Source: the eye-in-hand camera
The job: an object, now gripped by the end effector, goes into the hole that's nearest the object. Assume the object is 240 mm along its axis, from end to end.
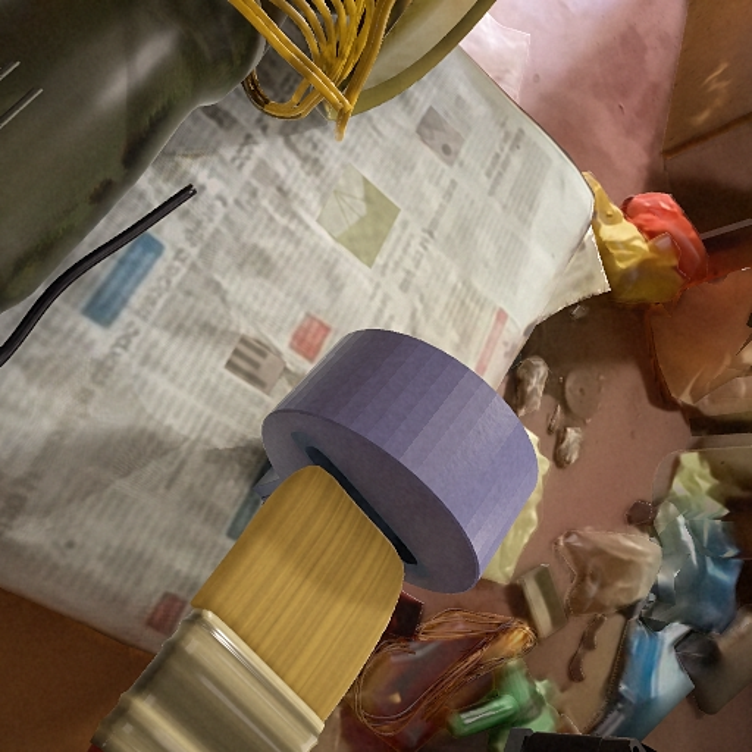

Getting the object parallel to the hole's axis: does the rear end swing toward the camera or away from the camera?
away
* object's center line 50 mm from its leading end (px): [277, 635]

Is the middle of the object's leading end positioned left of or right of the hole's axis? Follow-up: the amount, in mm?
right, 1.4 mm

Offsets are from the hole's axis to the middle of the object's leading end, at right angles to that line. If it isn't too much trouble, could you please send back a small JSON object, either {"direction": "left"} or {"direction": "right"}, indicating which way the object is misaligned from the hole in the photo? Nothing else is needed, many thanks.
{"direction": "right"}

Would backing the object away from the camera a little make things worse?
No

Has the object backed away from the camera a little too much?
No
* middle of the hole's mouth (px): [362, 507]
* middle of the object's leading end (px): [363, 512]

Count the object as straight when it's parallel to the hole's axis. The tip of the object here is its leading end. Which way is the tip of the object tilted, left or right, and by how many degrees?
Left, 2 degrees

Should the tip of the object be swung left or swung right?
It should be swung right.
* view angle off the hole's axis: 69°
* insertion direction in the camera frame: [0.57, -0.65, 0.50]
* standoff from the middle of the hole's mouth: 3.2 mm
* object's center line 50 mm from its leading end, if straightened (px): [269, 634]
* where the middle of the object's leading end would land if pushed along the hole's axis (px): [368, 505]
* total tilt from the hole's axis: 7°
